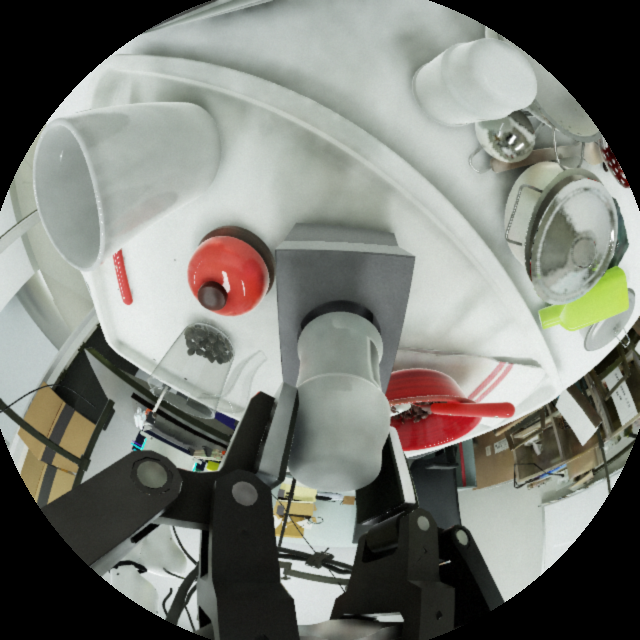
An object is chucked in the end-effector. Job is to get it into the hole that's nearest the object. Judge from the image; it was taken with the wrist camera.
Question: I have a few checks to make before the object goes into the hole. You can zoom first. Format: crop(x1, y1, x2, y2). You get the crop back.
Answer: crop(160, 230, 470, 540)
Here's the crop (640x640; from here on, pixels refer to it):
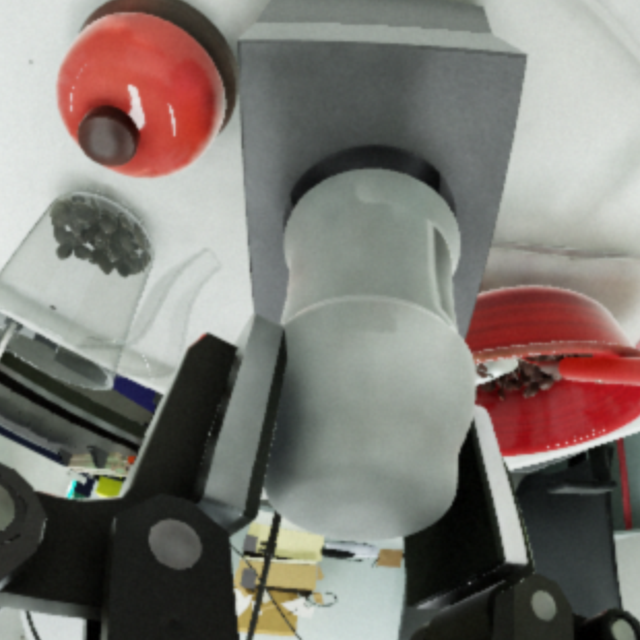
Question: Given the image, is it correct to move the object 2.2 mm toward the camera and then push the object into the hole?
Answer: Not yet. Tilt the object's tail end 5° right and 2° away from the camera, pivoting on its leading end. Then make that move, and push it straight in.
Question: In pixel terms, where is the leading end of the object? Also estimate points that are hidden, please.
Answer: (372, 247)
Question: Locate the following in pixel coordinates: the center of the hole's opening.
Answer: (370, 225)
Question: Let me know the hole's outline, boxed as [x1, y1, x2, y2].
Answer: [283, 145, 455, 292]
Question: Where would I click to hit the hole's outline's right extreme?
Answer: (456, 213)
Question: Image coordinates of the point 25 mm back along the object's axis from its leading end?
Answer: (369, 312)
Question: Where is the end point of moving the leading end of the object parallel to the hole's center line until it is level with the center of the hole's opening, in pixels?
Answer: (370, 233)
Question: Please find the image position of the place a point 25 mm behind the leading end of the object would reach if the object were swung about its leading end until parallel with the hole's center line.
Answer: (380, 314)
